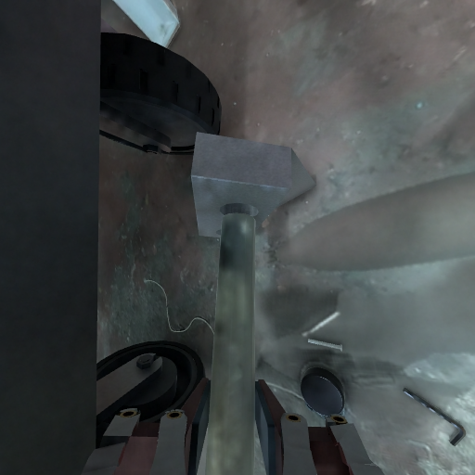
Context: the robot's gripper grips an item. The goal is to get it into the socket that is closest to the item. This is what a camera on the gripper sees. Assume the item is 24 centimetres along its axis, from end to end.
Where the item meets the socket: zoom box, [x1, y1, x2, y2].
[140, 200, 340, 400]
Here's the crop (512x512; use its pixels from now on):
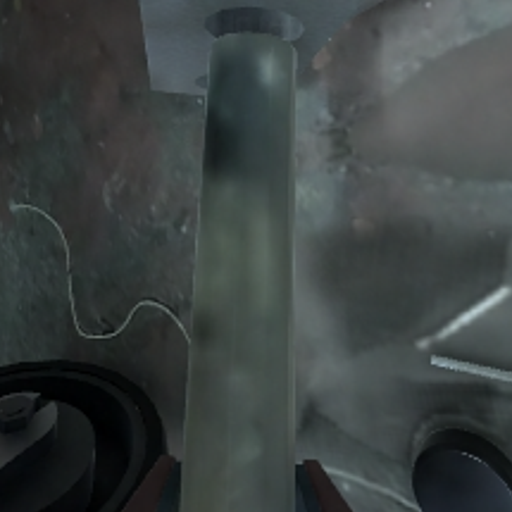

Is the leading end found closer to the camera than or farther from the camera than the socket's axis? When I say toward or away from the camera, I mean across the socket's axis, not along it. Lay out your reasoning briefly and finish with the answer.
Leading end at [252, 46], socket at [253, 28]
Gap along the axis ≈ 3.5 mm
Pushed straight in, it lands at [253, 36]
Its miss has a component of 7.7 px farther from the camera
Scale that way ≈ 1.2 px/mm
Offset = 7.7 / 1.2 = 6.4 mm
Final answer: farther

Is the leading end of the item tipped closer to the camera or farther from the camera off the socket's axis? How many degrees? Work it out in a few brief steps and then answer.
If it were straight, the item would be seen about 69° from end-on
It's seen about 69° from end-on
Its back end leans 69 - 69 = 0°
Final answer: 0°
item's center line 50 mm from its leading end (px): [243, 205]
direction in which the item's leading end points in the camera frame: [0.06, -0.96, 0.26]
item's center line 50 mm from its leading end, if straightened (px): [243, 205]
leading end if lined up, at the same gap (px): [253, 38]
